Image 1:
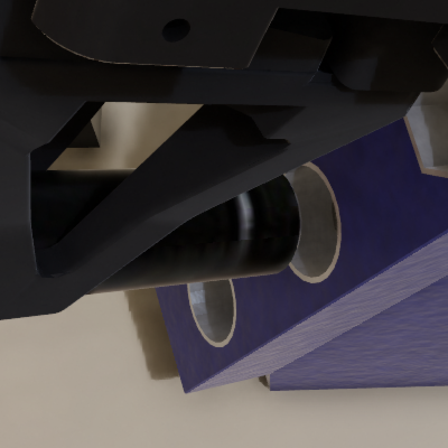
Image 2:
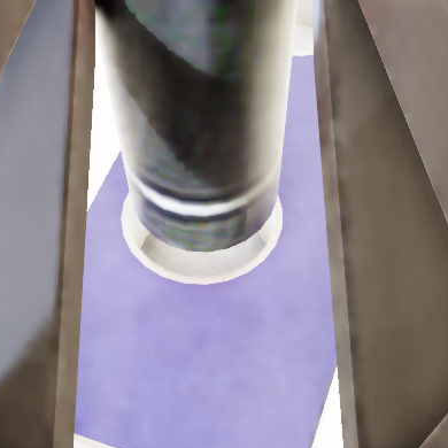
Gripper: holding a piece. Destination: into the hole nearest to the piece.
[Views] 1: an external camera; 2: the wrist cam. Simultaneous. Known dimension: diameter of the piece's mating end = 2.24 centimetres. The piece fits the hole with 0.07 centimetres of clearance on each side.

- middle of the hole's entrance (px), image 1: x=305, y=221
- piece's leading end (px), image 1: x=274, y=219
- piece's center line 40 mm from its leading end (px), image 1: x=92, y=232
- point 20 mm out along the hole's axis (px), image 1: x=221, y=233
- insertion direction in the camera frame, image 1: [0.81, -0.15, 0.57]
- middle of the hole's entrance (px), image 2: x=201, y=214
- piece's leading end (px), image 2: x=204, y=192
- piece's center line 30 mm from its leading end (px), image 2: x=197, y=62
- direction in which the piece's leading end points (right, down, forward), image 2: [0.02, 0.43, 0.90]
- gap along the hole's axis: 8.1 mm
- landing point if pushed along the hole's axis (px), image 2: x=205, y=222
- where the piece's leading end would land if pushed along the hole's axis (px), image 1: x=307, y=215

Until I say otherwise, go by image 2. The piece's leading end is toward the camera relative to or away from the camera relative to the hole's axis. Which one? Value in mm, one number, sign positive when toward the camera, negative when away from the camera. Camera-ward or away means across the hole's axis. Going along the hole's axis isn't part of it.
1.6

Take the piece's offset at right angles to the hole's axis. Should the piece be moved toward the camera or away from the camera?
away from the camera

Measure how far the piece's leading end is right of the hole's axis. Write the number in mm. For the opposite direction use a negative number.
0.5

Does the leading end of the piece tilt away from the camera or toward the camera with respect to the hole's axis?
away

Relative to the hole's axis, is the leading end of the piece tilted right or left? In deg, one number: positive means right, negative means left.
1
